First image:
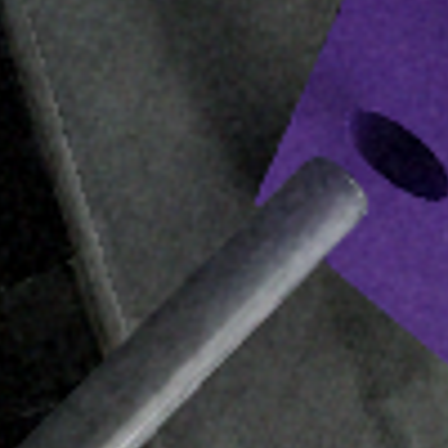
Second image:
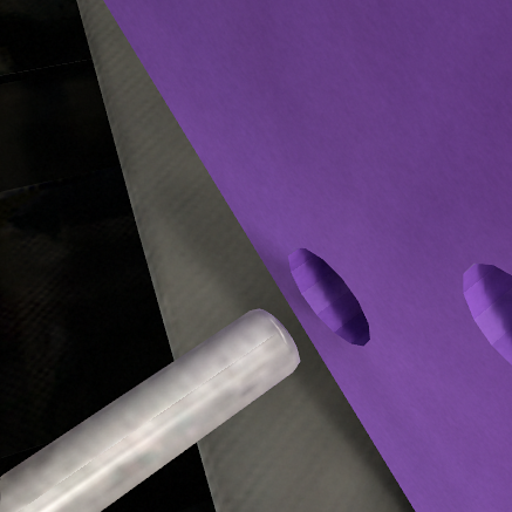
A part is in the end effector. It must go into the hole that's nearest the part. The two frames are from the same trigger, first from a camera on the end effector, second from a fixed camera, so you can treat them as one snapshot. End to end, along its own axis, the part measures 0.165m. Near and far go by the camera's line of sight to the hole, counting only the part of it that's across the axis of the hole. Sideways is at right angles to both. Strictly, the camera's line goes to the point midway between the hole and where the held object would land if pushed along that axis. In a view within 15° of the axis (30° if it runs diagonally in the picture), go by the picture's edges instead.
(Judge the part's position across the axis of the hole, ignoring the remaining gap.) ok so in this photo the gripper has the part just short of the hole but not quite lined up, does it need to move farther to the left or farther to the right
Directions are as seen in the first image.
farther to the right
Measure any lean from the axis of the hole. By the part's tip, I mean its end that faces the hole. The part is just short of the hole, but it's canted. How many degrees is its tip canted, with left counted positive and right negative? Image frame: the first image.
-3°
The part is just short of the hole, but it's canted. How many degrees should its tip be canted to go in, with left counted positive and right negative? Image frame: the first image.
+3°
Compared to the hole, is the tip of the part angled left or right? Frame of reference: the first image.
Right.
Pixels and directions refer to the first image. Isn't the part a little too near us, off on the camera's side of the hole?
No
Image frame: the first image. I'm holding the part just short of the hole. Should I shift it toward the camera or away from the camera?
I should shift it toward the camera.
